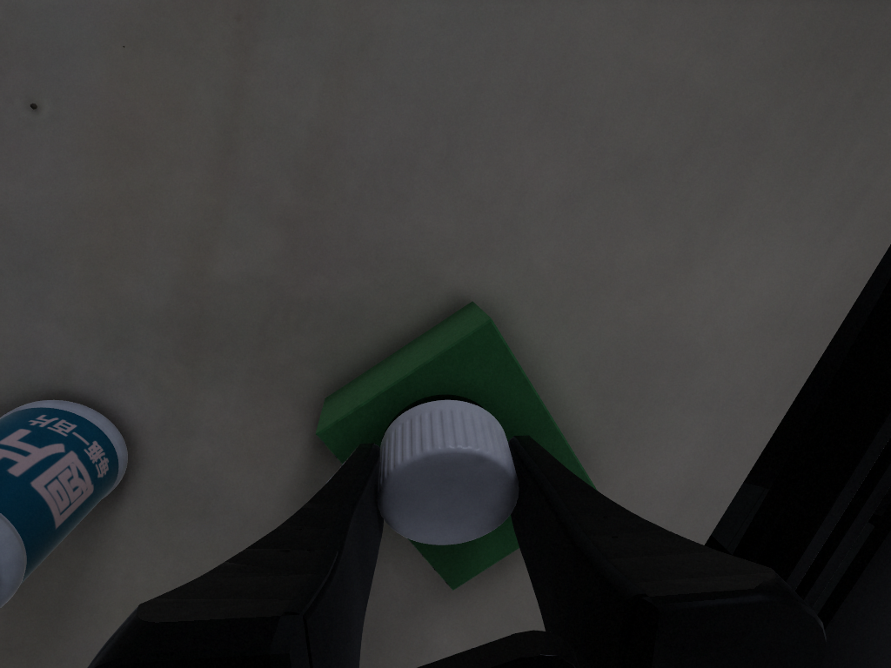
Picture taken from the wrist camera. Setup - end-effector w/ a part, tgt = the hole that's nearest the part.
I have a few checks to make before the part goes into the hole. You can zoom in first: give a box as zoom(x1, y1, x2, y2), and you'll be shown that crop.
zoom(310, 310, 570, 570)
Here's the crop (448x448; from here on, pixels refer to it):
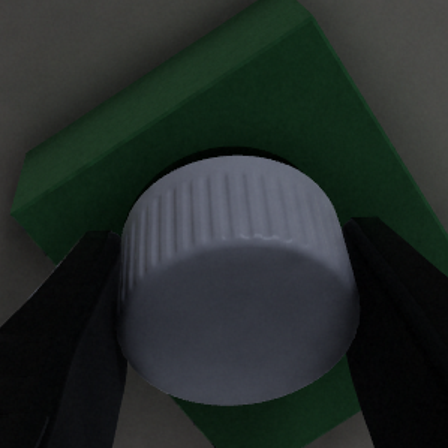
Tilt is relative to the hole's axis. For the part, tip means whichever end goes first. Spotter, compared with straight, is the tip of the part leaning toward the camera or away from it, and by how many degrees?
Toward the camera, 11°
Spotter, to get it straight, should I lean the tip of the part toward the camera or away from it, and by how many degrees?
Away from the camera, 11°
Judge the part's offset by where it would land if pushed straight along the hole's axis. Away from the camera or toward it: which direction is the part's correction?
Away from the camera.
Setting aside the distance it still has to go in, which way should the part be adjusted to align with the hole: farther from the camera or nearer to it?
Farther
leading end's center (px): [230, 240]
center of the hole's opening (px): [226, 242]
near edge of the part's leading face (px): [204, 157]
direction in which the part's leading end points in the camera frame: [-0.08, -0.48, 0.87]
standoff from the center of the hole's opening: 9.8 mm
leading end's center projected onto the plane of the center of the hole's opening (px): [222, 210]
